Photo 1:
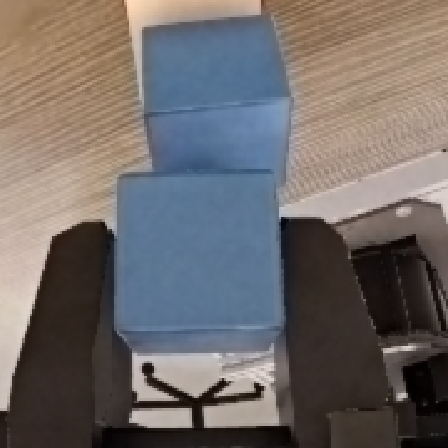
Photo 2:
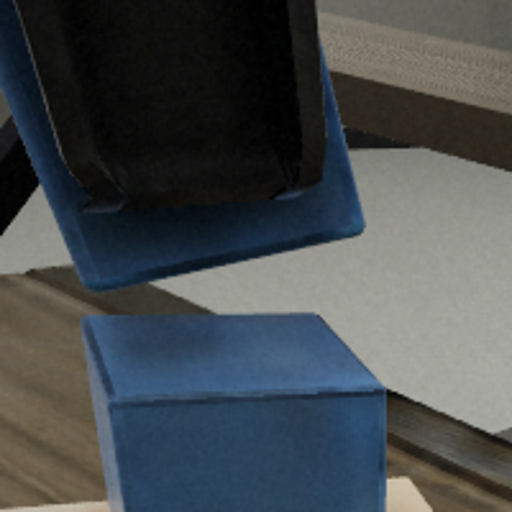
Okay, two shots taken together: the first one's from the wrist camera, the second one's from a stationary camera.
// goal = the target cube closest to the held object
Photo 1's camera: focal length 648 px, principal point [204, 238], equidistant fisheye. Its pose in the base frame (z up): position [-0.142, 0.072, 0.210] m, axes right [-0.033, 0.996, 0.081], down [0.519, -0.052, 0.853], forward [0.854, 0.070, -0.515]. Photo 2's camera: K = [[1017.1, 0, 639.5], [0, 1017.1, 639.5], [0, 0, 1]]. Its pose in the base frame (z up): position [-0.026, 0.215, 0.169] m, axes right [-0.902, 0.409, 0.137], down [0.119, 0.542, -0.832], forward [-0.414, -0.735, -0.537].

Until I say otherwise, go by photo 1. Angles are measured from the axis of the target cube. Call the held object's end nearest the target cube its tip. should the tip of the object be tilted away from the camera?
yes
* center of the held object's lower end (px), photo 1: [197, 199]
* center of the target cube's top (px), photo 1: [220, 153]
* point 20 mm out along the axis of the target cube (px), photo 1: [230, 234]
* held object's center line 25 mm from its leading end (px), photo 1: [199, 323]
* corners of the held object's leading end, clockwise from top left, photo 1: [114, 170], [276, 166], [263, 222], [133, 225]
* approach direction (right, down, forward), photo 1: [-0.08, -0.85, 0.52]
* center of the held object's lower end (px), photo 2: [214, 241]
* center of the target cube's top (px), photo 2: [229, 349]
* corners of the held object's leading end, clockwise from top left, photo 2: [72, 245], [315, 196], [371, 236], [84, 299]
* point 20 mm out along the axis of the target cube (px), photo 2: [215, 170]
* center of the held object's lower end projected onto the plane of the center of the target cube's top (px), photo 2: [222, 334]
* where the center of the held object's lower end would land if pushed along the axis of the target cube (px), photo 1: [193, 155]
